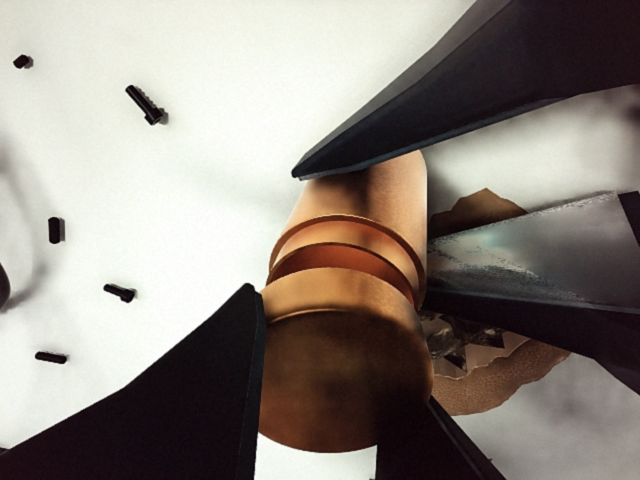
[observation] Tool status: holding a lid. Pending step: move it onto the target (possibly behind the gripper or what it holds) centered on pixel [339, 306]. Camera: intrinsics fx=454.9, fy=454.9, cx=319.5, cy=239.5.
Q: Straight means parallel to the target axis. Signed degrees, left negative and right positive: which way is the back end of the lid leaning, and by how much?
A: +10.0°

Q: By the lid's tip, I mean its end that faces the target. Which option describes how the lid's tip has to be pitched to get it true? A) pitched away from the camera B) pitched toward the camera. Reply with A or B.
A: B

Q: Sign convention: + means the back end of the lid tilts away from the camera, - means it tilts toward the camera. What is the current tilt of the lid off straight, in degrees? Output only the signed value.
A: -5.6

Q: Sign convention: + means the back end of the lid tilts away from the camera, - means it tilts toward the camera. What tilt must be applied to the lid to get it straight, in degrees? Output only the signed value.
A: +5.6
